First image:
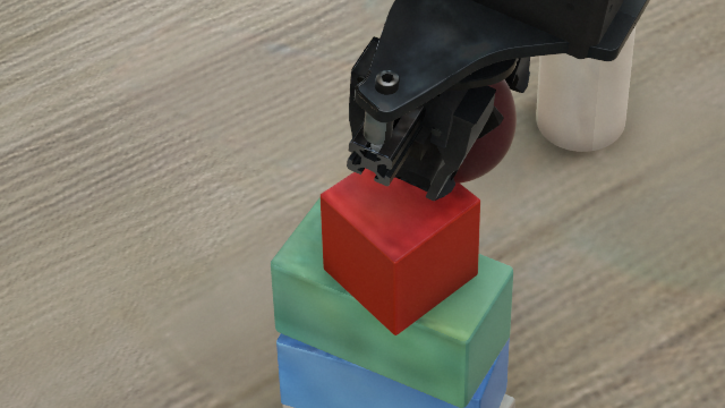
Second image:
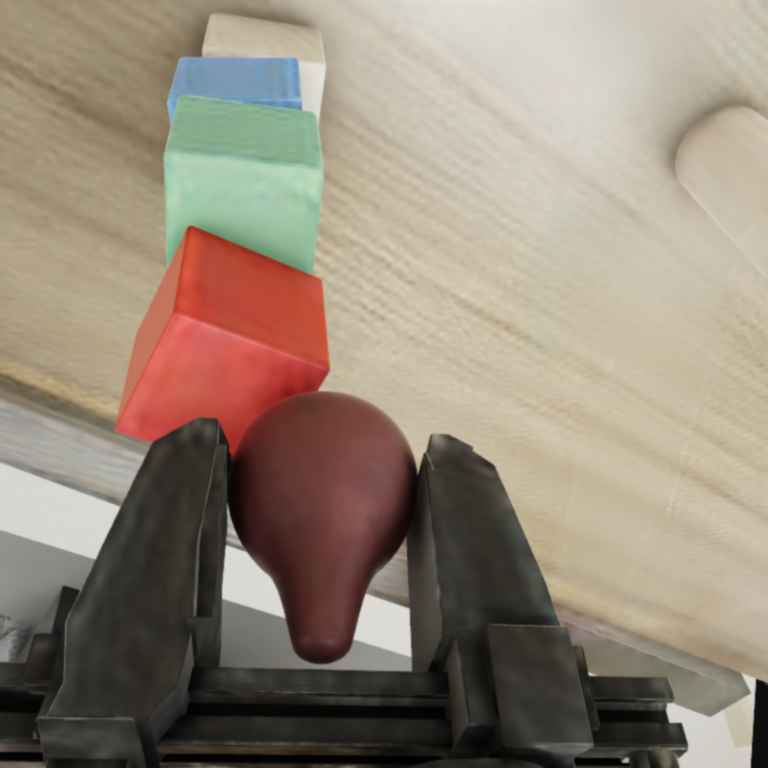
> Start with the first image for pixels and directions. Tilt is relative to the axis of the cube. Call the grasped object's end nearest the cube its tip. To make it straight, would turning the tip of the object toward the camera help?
Yes
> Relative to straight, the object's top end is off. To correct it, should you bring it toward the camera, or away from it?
away
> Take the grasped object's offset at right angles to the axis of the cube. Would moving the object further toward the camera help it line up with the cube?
Yes
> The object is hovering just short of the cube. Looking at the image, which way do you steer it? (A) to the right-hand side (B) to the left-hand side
B
